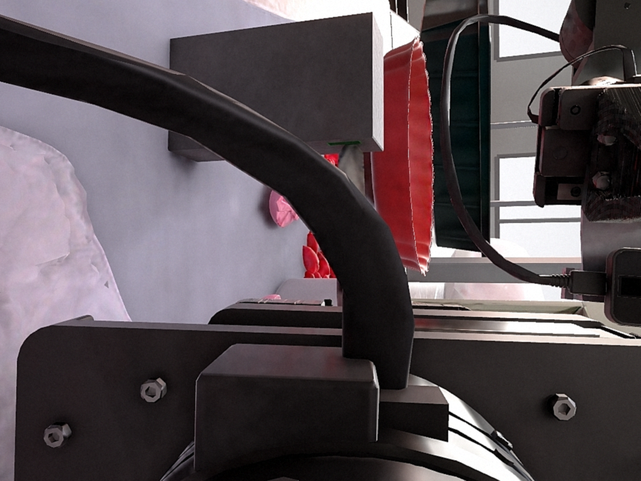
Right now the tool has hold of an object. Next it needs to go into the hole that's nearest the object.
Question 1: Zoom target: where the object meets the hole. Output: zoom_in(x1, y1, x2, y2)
zoom_in(290, 110, 390, 210)
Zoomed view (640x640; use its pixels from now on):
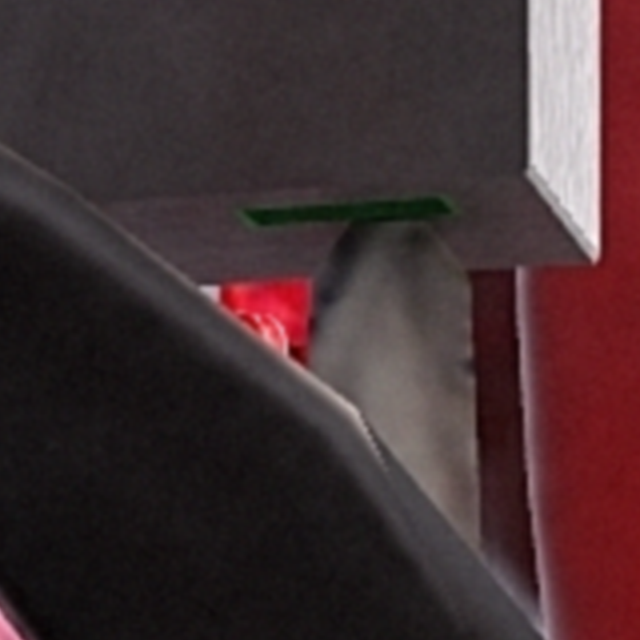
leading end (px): (389, 224)
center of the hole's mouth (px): (347, 211)
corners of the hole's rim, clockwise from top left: (241, 210), (439, 197), (452, 213), (258, 225)
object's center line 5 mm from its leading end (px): (389, 319)
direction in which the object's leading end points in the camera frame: [-0.01, -1.00, 0.02]
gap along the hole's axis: 0.3 mm
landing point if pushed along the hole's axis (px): (389, 218)
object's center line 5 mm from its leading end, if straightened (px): (389, 318)

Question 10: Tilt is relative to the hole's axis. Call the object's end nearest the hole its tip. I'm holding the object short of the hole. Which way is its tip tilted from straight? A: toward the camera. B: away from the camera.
A

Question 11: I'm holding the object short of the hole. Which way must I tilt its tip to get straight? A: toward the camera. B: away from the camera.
B

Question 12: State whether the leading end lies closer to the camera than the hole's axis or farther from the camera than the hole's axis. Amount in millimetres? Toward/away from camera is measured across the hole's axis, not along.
1.5 mm farther

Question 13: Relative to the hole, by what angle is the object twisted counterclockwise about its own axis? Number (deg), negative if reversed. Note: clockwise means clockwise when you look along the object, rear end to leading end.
-13

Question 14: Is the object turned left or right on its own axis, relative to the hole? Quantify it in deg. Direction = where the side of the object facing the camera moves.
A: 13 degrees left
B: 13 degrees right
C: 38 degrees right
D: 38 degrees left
B

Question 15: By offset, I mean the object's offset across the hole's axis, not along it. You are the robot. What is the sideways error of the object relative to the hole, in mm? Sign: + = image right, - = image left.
+2.2 mm
